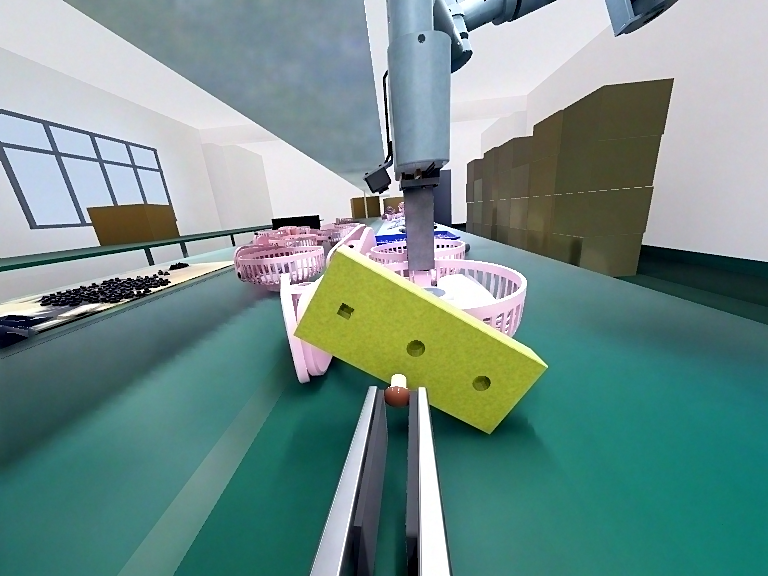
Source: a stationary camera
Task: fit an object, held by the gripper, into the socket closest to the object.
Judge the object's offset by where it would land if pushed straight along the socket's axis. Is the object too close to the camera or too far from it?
Too far

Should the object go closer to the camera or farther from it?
Closer

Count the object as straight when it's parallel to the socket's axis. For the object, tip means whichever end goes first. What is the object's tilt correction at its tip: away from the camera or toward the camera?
The tip needs 13° away from the camera.

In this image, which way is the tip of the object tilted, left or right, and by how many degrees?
Right, 5 degrees

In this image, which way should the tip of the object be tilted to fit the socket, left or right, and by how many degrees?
Left, 5 degrees

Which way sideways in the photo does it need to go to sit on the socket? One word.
right

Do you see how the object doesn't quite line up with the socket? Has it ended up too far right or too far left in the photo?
It's ended up too far left.

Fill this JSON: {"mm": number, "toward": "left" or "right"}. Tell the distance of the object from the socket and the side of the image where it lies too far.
{"mm": 9.8, "toward": "left"}
